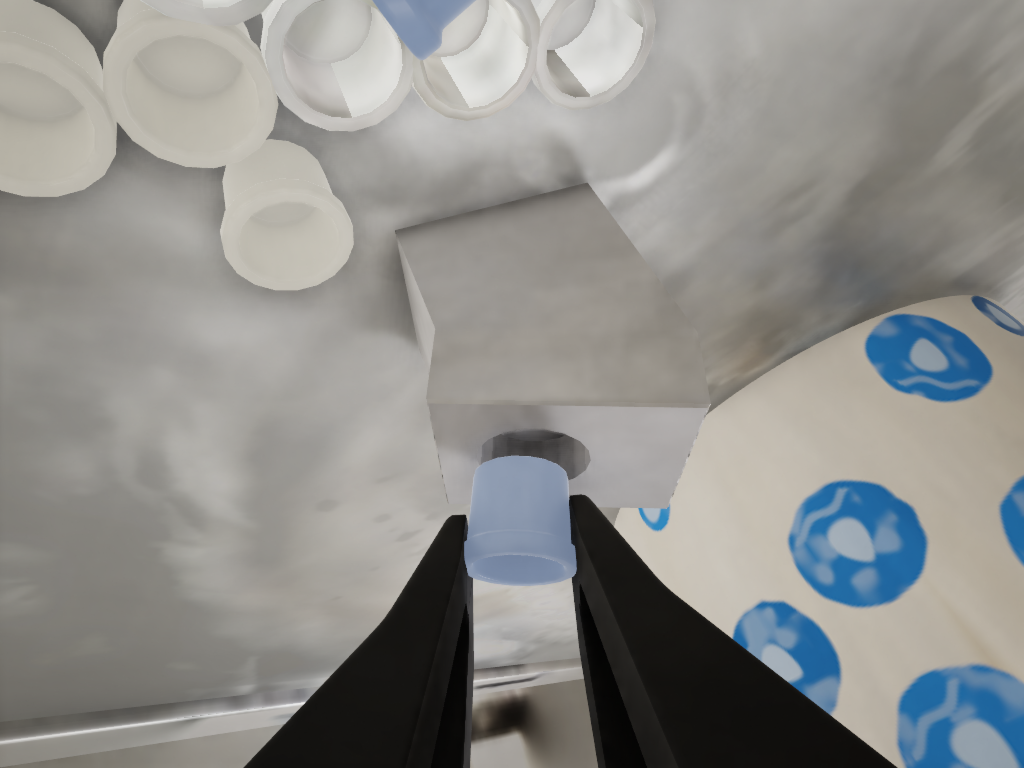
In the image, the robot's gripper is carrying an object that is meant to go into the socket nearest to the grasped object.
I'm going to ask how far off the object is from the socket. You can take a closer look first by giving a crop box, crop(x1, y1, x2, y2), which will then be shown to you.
crop(410, 350, 650, 590)
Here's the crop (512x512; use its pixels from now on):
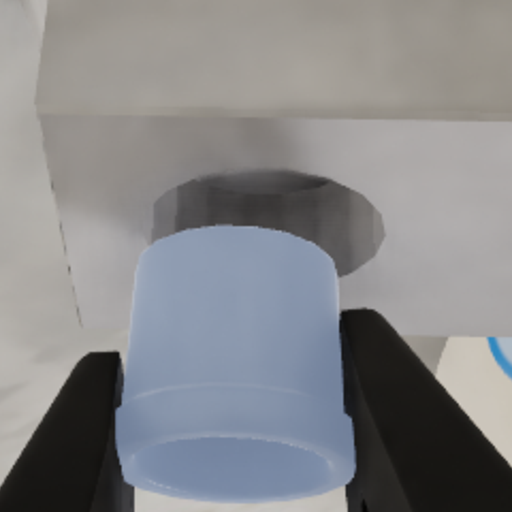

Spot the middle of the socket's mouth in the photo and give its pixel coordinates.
(263, 233)

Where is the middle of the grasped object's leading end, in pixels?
(236, 267)

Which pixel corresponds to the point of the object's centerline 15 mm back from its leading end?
(231, 444)

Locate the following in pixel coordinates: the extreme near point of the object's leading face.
(236, 222)

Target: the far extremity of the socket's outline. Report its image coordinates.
(261, 290)

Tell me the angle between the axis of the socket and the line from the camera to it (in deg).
60°

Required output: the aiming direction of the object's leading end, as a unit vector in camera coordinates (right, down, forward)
[0.03, -0.84, 0.54]

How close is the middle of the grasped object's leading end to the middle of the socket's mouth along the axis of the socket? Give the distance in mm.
3 mm

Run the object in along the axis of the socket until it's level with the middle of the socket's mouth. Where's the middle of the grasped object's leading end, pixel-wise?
(237, 232)

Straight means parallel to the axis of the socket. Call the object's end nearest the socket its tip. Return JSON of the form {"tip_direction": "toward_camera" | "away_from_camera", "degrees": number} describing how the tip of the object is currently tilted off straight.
{"tip_direction": "toward_camera", "degrees": 4}

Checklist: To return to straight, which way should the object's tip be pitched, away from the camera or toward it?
The tip should be pitched 4° away from the camera.
